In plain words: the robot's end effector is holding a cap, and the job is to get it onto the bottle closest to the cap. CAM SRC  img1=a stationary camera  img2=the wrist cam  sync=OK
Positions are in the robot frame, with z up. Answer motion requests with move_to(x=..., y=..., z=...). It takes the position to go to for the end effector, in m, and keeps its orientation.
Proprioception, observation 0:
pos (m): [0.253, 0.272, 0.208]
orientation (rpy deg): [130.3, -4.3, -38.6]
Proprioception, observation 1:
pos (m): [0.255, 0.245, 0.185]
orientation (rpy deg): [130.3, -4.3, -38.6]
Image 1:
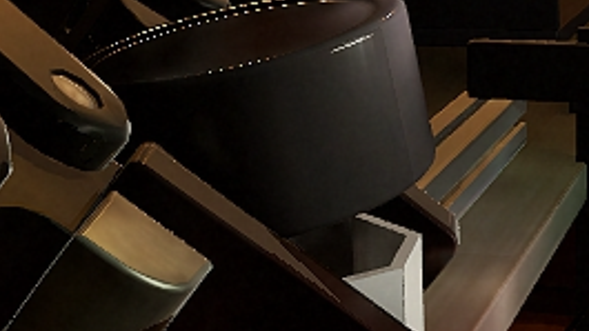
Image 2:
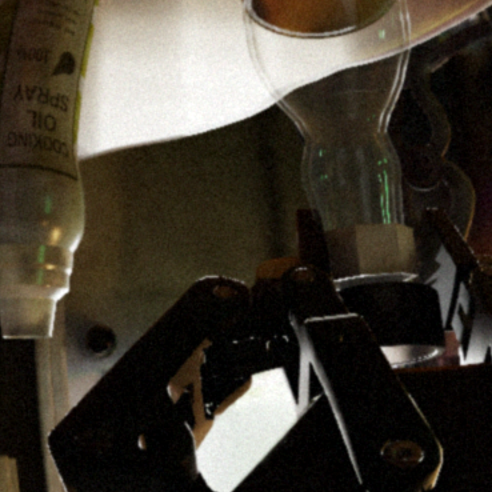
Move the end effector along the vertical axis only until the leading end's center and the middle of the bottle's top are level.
move_to(x=0.255, y=0.245, z=0.180)

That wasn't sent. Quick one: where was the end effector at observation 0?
[0.253, 0.272, 0.208]

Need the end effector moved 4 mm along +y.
move_to(x=0.255, y=0.249, z=0.185)
